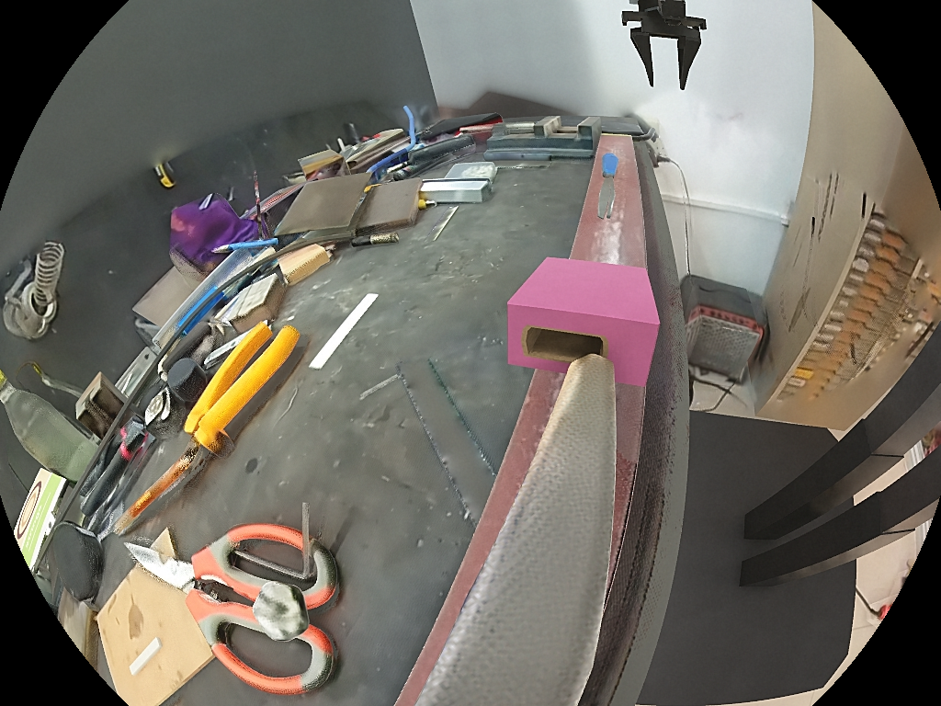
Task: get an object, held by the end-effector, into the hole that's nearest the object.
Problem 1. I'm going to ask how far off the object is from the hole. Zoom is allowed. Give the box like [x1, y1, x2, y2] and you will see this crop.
[510, 260, 780, 530]
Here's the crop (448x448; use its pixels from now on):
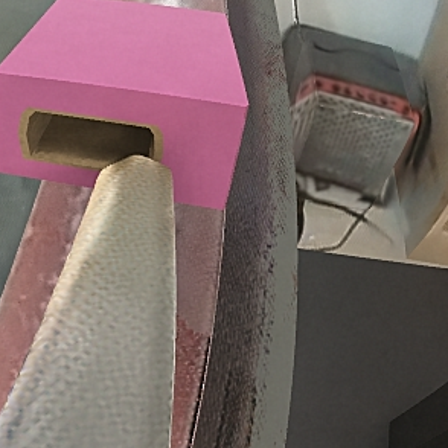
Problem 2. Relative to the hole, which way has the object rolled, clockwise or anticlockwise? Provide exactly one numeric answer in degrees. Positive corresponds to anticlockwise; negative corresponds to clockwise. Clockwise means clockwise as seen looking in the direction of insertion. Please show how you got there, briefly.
Across its leading end, its midline runs from (125, 156) to (162, 162)
Matched to the hole, that would run from (125, 156) to (162, 162)
So it's rolled about 0°
Answer: 0
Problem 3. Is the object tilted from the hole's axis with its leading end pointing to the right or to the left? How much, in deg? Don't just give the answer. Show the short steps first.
Leading end at (143, 159)
30 mm back along its center line: (116, 307)
If it were straight, that would be at (114, 303)
The difference has a component of 3.5 px to the right
At about 9.64 px/mm, that's 3.5 / 9.64 = 0.4 mm
Its back end leans asin(0.4 / 30) = 1° that way, so its leading end points to the left
Answer: 1° left
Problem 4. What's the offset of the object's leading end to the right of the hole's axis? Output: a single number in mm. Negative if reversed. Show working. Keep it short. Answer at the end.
Leading end at (143, 159), hole at (89, 143)
Gap along the axis ≈ 1.8 mm
Pushed straight in, it lands at (144, 153)
Its miss has a component of 56.2 px to the right
Scale that way ≈ 6.69 px/mm
Offset = 56.2 / 6.69 = 8.4 mm
Answer: 8.4
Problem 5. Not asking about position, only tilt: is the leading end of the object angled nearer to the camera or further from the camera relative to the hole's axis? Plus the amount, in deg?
1° nearer
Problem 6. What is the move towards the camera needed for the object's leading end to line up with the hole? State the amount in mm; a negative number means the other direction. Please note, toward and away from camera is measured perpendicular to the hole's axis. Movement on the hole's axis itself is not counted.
-0.7
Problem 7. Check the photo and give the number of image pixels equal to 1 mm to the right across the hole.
6.7
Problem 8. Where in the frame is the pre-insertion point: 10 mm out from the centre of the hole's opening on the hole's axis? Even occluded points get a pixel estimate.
(77, 177)
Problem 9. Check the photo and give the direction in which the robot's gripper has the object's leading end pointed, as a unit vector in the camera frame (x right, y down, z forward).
[0.39, -0.49, 0.78]
